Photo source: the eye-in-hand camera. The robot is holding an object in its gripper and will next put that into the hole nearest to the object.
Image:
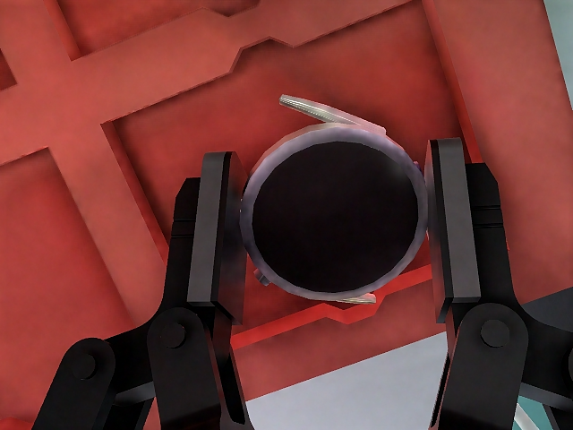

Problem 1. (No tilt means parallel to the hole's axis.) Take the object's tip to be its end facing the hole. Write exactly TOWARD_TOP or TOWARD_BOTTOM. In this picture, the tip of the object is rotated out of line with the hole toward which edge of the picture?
TOWARD_TOP
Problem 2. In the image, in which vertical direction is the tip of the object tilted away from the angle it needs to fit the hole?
Up
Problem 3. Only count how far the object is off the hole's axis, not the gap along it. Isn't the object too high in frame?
No
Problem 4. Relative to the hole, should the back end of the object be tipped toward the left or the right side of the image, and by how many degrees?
Toward the left side, 2.3 degrees
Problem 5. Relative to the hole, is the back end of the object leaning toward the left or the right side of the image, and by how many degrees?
Toward the right side, 2.3 degrees
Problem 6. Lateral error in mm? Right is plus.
5 mm
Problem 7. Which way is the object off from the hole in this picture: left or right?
right
